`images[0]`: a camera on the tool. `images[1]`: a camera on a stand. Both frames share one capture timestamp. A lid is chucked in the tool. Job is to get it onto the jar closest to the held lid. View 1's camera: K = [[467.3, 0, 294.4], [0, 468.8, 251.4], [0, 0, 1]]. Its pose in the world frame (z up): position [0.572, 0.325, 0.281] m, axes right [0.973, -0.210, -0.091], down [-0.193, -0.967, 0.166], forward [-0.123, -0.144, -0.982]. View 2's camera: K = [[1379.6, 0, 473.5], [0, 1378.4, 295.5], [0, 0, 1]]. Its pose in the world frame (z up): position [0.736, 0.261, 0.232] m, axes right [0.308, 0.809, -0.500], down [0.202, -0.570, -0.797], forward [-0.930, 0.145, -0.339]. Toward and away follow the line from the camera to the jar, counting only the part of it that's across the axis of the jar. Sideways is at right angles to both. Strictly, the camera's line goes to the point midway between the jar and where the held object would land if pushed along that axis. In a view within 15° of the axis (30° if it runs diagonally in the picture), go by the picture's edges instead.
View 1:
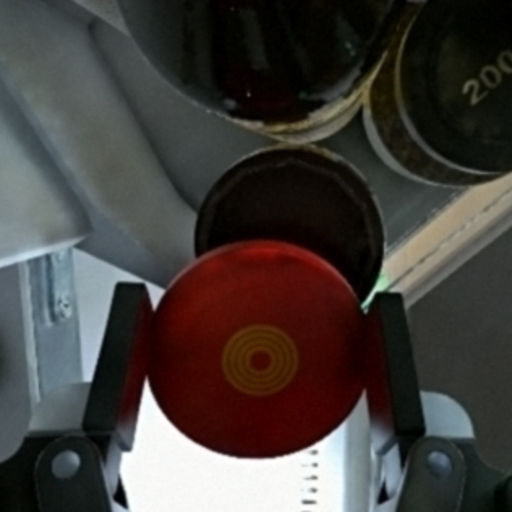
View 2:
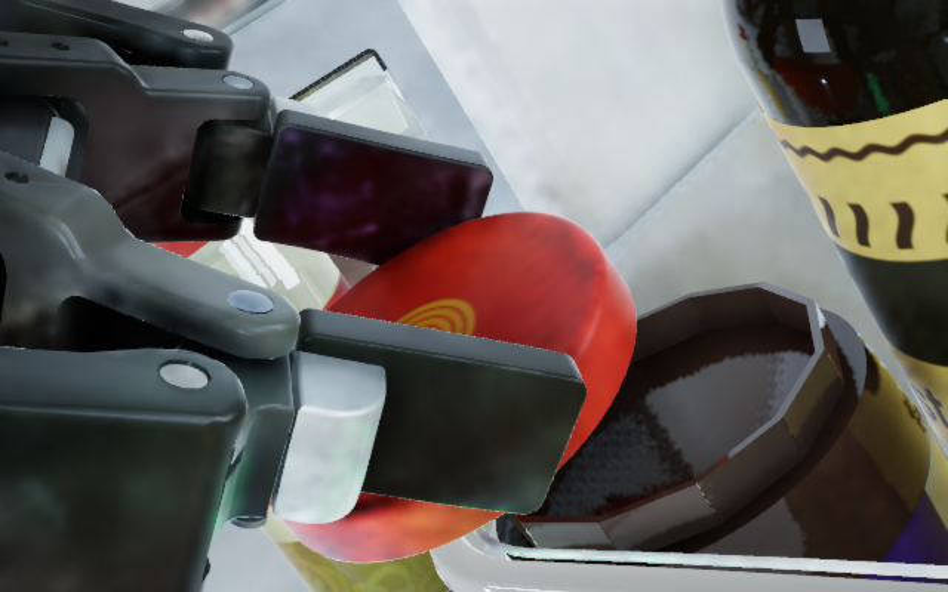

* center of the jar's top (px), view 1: [285, 250]
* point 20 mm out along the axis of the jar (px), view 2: [587, 289]
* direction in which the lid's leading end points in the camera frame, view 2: [0.51, 0.71, 0.49]
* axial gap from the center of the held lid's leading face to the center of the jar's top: 14 mm
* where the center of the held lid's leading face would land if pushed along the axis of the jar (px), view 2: [496, 463]
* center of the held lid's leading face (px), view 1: [260, 344]
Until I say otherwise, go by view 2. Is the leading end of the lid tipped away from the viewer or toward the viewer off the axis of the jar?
away
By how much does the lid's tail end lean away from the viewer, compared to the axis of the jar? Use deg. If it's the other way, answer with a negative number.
-10
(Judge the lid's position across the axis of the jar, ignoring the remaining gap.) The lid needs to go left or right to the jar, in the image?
Right
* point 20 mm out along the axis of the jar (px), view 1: [277, 262]
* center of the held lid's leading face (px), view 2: [453, 397]
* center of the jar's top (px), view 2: [649, 393]
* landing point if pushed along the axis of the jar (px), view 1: [266, 329]
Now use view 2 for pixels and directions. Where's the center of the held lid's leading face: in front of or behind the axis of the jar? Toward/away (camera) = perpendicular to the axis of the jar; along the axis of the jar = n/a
behind
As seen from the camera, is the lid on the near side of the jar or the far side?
far
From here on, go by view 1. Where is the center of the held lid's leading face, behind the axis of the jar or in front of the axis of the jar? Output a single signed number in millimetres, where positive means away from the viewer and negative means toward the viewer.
26
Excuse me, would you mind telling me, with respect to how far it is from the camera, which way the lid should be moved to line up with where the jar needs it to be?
Nearer the camera
